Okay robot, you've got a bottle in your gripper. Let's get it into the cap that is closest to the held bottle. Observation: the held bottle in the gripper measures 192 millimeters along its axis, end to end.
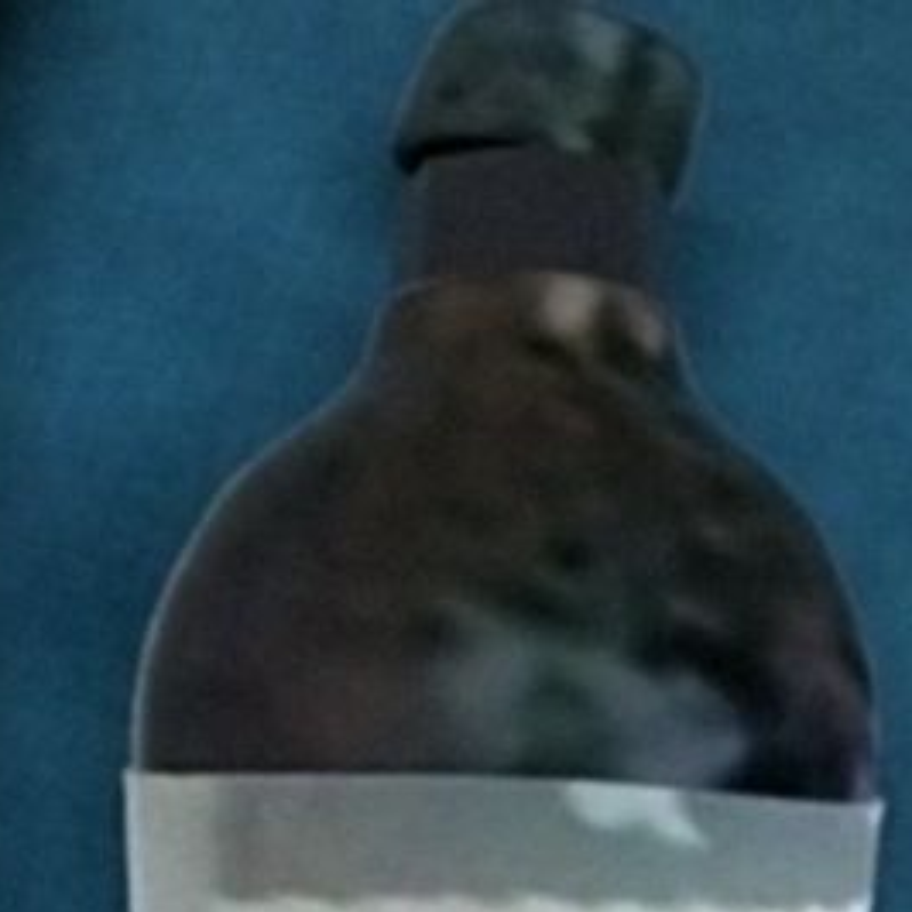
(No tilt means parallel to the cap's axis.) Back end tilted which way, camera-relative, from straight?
Toward the camera.
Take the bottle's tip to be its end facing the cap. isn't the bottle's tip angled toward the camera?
no
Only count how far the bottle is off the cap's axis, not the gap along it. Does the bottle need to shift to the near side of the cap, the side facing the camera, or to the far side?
far
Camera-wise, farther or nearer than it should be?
Nearer
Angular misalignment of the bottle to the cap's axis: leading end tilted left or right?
Left
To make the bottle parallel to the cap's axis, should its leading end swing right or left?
Right
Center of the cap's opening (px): x=526, y=187
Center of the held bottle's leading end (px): x=534, y=195
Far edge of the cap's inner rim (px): x=514, y=221
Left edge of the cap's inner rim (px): x=401, y=158
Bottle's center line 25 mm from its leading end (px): x=522, y=444
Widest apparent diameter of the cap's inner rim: 255 px
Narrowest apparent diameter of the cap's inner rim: 79 px
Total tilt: 14 degrees
